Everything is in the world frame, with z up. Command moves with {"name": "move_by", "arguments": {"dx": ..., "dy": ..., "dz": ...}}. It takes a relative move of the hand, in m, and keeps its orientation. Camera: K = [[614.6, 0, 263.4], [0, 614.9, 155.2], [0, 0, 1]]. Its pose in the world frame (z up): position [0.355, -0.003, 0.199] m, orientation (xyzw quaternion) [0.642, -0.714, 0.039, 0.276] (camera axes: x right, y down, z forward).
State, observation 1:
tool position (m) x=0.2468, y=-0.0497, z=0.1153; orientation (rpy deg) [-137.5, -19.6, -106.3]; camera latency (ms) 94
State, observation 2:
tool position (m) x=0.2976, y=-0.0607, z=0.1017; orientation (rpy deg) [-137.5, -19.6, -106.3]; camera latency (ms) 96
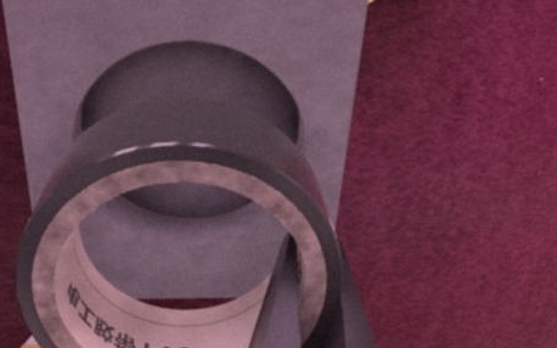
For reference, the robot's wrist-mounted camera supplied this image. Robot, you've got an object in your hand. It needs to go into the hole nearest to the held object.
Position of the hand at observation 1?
x=0.2468, y=-0.0497, z=0.1153
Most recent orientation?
[-137.5, -19.6, -106.3]
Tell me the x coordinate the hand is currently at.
0.2976 m
